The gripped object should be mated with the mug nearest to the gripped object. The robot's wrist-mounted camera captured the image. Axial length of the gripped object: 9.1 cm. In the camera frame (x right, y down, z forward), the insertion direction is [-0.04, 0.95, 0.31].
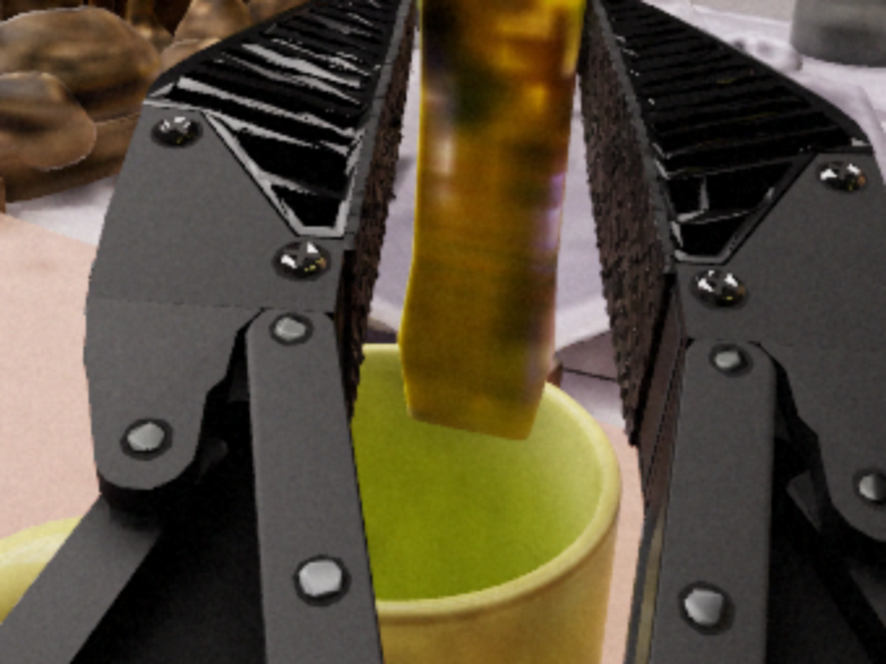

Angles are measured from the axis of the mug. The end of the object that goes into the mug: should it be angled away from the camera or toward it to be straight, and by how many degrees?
Toward the camera, 12°
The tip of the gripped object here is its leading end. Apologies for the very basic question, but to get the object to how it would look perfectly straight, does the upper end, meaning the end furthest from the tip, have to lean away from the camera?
Yes
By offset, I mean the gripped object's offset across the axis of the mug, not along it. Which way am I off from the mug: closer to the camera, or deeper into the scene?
Deeper into the scene.
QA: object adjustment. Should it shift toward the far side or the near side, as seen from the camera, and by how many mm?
Near side, 8 mm
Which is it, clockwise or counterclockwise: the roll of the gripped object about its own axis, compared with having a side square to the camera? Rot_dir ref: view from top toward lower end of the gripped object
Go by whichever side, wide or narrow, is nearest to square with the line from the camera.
Clockwise
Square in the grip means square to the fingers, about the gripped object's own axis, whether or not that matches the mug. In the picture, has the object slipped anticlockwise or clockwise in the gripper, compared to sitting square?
clockwise
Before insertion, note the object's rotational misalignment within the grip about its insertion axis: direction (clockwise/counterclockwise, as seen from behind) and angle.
Clockwise, 11°
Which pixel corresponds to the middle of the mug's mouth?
[393, 452]
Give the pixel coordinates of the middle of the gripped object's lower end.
[470, 418]
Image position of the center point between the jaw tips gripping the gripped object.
[498, 6]
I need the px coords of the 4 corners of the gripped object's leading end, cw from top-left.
[416, 389], [536, 413], [528, 448], [404, 423]
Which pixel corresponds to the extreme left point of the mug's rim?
[184, 443]
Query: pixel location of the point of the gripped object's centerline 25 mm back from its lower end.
[478, 309]
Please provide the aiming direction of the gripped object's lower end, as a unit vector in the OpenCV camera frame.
[-0.04, 0.86, 0.51]
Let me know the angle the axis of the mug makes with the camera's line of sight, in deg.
56°
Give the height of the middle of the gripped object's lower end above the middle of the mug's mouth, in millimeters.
3 mm
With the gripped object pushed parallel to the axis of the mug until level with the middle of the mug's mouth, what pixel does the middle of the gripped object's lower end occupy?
[470, 431]
